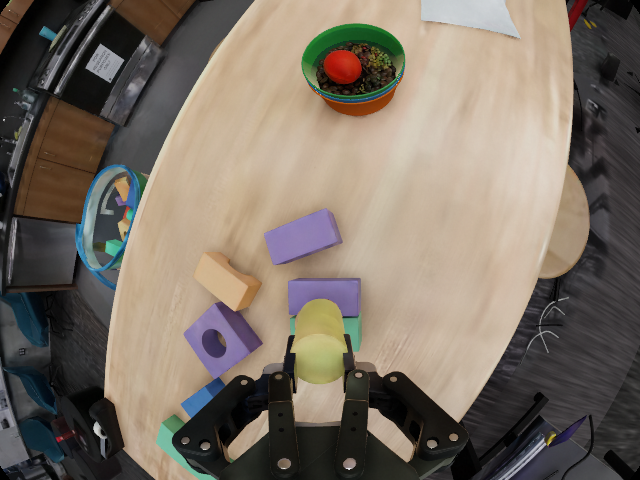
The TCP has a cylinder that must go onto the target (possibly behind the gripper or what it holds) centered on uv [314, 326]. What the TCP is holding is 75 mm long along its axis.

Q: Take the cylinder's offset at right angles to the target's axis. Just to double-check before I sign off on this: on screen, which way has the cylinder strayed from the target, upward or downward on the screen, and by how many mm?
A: Upward, 9.2 mm

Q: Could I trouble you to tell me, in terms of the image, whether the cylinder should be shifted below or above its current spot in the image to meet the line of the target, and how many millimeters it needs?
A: Below, 9.2 mm

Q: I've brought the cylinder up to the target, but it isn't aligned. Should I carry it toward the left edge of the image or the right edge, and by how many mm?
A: The left edge, 7.7 mm

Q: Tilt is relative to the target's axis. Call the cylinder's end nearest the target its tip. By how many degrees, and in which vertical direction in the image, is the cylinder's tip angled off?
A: 8° up

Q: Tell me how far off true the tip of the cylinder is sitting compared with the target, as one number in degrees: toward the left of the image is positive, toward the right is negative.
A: 12°

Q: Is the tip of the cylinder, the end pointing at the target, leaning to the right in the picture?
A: No
